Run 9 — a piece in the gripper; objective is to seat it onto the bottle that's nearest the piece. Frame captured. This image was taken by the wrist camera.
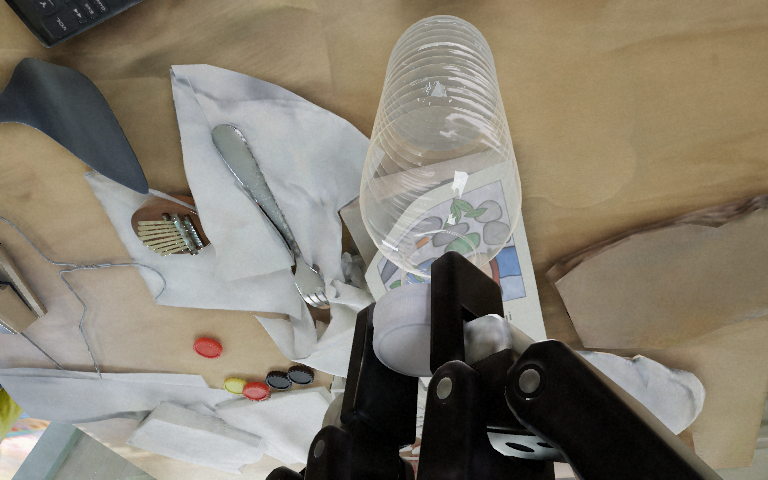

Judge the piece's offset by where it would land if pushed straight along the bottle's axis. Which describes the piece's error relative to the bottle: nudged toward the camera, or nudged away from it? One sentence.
It's nudged toward the camera.
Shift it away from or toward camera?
Away
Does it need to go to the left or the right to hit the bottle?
right
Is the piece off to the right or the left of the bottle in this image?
The left
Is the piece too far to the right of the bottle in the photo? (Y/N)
N
